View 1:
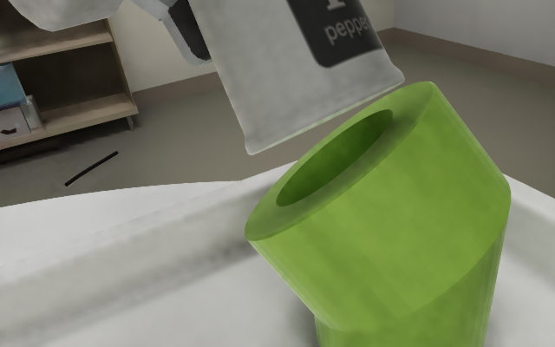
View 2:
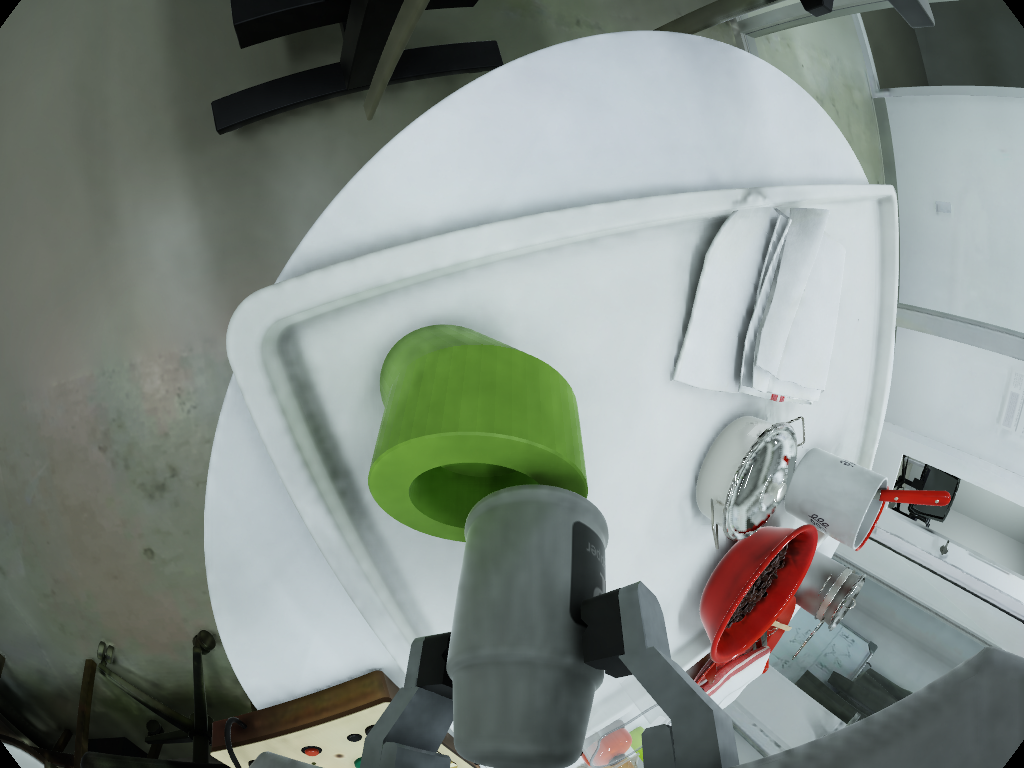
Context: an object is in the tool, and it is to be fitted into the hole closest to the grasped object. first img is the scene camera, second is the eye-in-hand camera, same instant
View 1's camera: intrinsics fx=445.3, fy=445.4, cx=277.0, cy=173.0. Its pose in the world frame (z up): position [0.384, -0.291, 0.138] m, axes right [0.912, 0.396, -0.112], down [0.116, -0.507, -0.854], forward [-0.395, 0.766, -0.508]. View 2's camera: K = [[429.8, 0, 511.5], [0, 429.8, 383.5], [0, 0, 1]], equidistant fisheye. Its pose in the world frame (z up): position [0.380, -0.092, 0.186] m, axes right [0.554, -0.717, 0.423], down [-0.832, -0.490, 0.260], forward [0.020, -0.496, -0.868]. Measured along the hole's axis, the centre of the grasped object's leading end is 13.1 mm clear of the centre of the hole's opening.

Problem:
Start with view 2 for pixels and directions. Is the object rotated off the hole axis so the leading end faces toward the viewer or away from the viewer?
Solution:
Away

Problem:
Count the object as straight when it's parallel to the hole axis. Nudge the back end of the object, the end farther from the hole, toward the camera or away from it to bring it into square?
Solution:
Away from it

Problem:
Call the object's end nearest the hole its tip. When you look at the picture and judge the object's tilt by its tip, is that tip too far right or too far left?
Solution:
The tip is too far right.

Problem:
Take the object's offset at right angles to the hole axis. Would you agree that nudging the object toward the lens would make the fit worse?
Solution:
Yes

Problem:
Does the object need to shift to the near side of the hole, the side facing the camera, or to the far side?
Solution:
far
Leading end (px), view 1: (325, 120)
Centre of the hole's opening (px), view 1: (331, 156)
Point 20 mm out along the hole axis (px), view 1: (291, 108)
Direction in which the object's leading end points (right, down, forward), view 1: [0.43, 0.90, 0.04]
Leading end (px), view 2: (536, 534)
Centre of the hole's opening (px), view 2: (477, 500)
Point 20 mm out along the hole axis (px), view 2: (474, 555)
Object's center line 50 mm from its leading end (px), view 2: (524, 680)
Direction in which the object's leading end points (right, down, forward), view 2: [0.10, -0.49, 0.87]
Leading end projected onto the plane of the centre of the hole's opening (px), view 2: (535, 499)
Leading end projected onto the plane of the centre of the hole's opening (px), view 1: (355, 156)
